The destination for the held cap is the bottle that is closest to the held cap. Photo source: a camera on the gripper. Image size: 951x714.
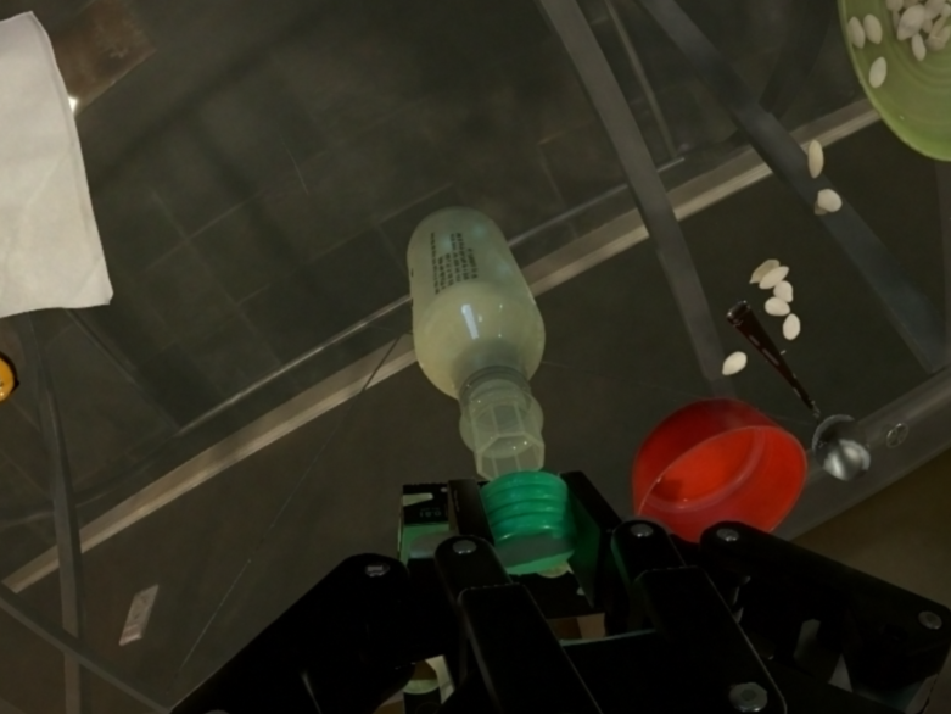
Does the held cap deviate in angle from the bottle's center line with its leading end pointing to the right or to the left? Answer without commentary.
right
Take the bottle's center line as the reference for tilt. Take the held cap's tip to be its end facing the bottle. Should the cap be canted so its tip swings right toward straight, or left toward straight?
Left
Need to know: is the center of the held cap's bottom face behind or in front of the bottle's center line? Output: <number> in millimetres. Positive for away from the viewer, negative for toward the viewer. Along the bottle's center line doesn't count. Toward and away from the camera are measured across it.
2.5
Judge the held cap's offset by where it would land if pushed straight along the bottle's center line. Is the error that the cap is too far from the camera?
Yes
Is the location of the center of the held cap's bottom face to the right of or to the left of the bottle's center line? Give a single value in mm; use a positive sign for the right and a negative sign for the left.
0.2
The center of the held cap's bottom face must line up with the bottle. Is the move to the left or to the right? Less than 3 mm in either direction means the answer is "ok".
ok
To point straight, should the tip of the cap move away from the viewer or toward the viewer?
away
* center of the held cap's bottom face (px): (520, 496)
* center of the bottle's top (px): (510, 459)
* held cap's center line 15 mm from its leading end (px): (528, 546)
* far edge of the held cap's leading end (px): (526, 518)
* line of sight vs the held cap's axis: 59°
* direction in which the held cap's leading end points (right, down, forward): [-0.08, -0.77, 0.64]
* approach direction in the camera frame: [-0.07, -0.58, 0.81]
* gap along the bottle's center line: 12.6 mm
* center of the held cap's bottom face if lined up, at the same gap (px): (518, 489)
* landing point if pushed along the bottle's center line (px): (512, 465)
